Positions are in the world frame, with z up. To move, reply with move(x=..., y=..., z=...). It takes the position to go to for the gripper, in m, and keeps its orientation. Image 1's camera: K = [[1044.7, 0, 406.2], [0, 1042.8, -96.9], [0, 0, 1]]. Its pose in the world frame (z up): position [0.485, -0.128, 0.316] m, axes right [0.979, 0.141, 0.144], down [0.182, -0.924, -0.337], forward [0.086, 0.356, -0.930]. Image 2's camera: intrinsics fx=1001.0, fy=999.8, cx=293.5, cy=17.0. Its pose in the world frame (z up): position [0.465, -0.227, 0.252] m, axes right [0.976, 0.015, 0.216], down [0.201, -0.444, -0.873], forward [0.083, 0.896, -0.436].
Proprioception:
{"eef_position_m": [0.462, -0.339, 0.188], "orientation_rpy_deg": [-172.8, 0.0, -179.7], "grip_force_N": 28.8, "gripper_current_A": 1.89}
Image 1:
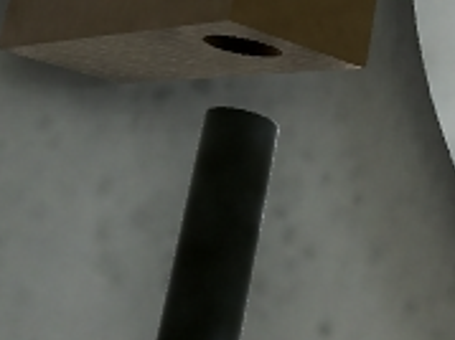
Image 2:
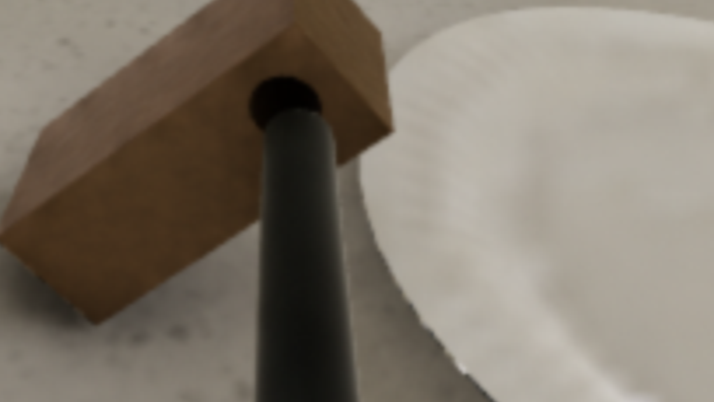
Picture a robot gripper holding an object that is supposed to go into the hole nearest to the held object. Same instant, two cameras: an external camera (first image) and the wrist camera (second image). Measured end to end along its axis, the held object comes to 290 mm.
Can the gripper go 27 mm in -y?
move(x=0.462, y=-0.366, z=0.188)
